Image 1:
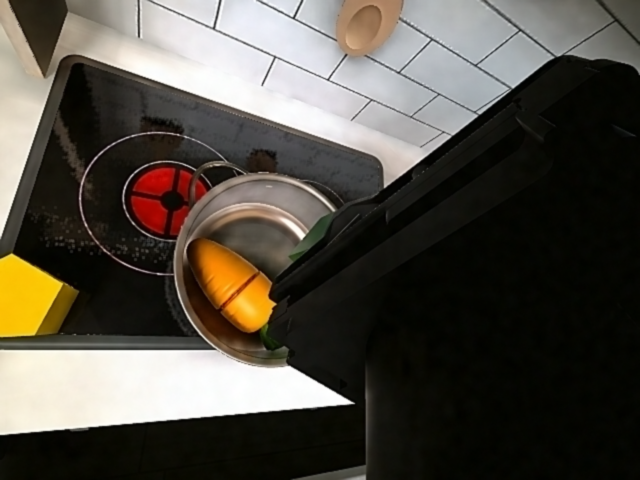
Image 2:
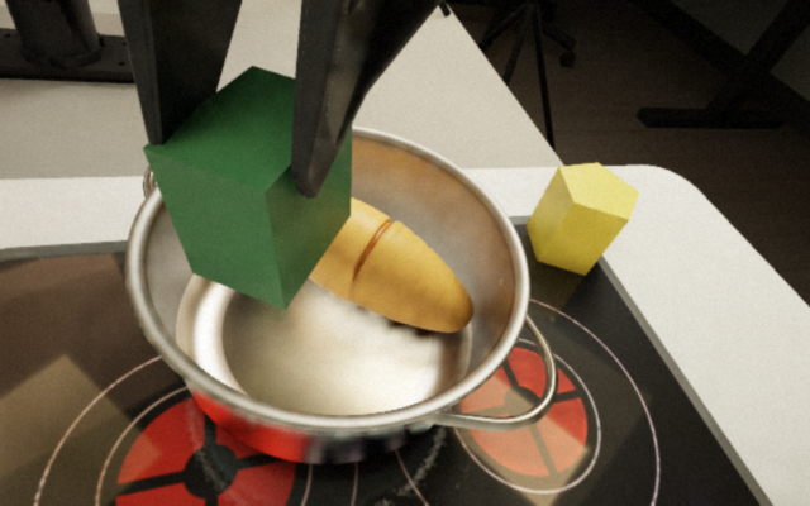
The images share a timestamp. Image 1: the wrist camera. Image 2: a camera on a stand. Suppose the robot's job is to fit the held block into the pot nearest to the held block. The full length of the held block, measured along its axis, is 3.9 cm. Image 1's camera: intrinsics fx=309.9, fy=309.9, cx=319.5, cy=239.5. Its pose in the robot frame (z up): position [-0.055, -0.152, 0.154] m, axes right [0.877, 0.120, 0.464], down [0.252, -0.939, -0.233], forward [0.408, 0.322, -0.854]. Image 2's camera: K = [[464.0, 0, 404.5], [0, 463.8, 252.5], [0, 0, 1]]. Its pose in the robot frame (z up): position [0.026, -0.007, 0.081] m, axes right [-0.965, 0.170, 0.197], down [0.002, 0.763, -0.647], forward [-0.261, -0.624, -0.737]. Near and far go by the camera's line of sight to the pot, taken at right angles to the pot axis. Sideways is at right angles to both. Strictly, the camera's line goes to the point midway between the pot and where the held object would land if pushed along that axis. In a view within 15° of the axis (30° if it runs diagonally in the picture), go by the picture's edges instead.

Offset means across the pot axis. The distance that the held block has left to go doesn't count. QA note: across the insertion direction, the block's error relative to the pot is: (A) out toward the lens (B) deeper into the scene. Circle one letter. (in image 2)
A
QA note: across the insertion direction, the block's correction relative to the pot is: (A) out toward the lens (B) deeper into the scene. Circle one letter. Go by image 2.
B
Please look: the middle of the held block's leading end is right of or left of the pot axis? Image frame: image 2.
left
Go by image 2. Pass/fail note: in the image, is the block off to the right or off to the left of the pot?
Off to the left
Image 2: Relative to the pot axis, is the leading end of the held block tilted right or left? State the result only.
right
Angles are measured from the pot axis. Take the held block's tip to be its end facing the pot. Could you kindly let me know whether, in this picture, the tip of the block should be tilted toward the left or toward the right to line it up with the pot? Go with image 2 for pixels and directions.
The tip should be tilted toward the left.
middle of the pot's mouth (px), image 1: (281, 263)
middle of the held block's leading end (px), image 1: (318, 251)
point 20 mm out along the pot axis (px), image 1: (293, 257)
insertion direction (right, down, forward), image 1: [-0.46, 0.23, 0.85]
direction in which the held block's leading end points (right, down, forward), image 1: [-0.55, 0.20, 0.81]
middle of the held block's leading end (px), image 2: (277, 242)
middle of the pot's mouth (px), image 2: (345, 235)
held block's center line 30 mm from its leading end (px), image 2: (263, 153)
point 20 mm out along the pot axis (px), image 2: (352, 188)
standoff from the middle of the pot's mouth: 9.3 mm
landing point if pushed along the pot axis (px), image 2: (277, 263)
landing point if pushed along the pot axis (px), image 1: (312, 253)
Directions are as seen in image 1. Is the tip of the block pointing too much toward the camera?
Yes
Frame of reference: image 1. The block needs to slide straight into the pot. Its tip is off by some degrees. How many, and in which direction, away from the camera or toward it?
4.5 degrees, toward the camera.
